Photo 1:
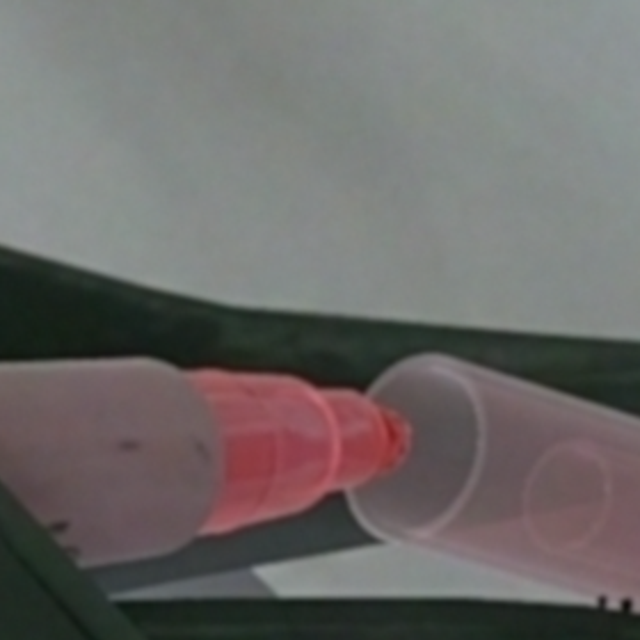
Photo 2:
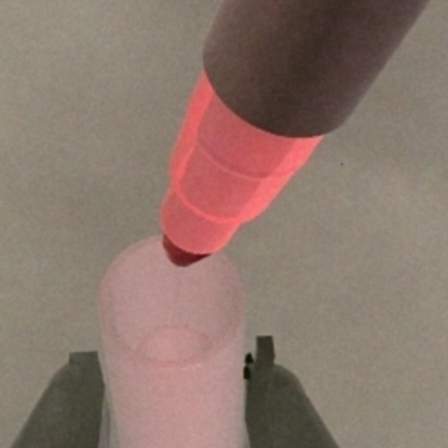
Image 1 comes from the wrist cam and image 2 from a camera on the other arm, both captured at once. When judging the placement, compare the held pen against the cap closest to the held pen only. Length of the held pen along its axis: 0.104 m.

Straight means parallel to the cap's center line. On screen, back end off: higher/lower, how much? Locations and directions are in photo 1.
Lower, 12°

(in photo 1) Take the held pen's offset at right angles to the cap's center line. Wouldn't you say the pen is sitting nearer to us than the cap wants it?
Yes

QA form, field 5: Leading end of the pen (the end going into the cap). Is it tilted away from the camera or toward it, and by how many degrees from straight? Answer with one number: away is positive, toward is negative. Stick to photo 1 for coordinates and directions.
13°

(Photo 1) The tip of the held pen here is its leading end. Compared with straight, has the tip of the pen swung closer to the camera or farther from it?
farther
